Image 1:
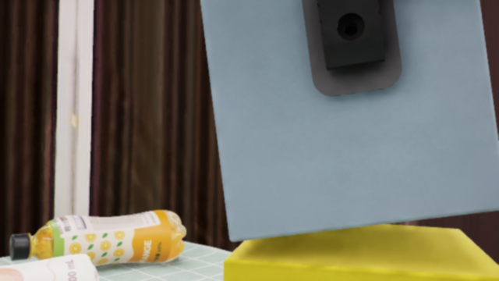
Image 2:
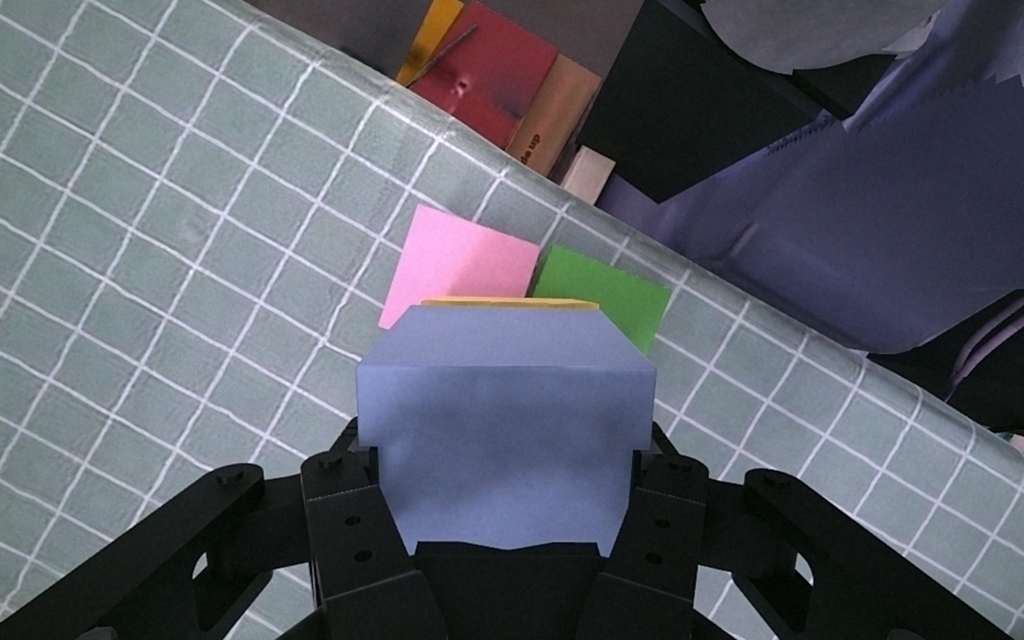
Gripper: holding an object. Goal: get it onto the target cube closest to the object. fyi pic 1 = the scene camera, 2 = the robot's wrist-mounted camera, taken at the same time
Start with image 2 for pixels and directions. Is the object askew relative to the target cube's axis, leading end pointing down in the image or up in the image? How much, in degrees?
10° up
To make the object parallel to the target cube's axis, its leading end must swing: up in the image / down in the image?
Down
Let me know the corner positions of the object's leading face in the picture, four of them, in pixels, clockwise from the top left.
(410, 303), (601, 308), (590, 479), (413, 477)
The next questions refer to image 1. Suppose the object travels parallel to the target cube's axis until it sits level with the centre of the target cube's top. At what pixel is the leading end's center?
(361, 237)
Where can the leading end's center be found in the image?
(362, 211)
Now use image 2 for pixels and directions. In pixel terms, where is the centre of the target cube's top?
(508, 390)
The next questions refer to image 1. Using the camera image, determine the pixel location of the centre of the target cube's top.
(361, 239)
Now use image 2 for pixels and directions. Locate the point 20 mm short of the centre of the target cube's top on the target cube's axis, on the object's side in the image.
(509, 402)
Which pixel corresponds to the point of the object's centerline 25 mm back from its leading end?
(504, 424)
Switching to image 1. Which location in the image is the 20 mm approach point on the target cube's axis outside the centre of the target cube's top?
(363, 174)
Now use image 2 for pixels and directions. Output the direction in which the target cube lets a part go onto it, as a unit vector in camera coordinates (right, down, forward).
[-0.02, -0.06, 1.00]
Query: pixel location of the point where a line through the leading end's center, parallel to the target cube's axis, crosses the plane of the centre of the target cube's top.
(504, 391)
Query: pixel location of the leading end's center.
(504, 395)
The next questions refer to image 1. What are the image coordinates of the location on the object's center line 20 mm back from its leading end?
(353, 148)
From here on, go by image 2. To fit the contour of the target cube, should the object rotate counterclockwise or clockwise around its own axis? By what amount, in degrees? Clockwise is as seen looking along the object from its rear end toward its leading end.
0°
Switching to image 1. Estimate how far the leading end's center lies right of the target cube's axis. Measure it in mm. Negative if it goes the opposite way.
0
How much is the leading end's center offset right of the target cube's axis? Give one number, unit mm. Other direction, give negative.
0
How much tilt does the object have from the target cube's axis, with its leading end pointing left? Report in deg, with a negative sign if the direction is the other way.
-10
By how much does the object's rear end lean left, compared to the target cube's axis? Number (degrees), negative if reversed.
+10
